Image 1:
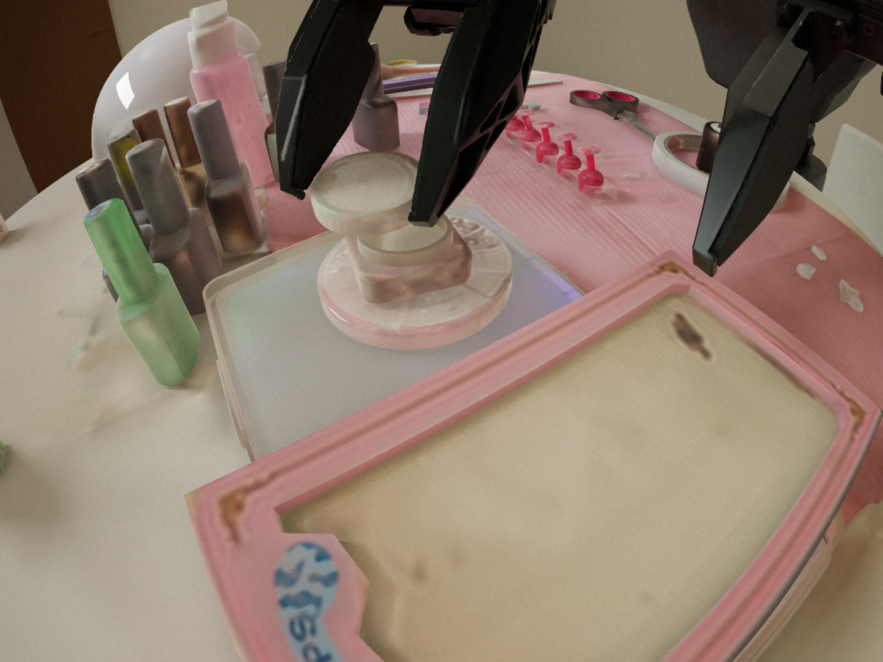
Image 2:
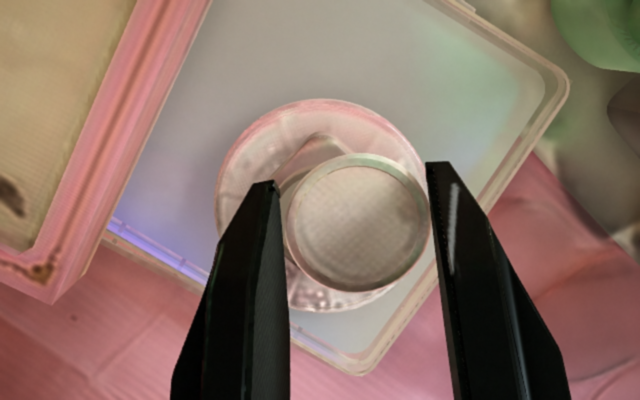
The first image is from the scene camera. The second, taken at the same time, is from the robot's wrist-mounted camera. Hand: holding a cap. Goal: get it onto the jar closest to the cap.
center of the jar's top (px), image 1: (404, 228)
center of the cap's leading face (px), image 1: (371, 199)
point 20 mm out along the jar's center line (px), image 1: (396, 160)
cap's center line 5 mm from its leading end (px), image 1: (369, 184)
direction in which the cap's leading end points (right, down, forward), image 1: [0.01, 0.58, 0.81]
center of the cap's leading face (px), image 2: (358, 220)
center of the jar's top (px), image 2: (322, 217)
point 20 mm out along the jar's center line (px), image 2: (321, 248)
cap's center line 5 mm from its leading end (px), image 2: (357, 225)
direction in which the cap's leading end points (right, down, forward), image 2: [0.12, -0.14, 0.98]
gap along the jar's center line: 8.7 mm
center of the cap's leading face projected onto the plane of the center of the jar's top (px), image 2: (356, 209)
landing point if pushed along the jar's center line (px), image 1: (375, 226)

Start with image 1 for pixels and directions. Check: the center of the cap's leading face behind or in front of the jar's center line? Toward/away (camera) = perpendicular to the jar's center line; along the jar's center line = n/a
behind

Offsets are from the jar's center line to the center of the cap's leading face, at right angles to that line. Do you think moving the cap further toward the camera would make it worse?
No

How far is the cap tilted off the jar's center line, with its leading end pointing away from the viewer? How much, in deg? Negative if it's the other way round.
10
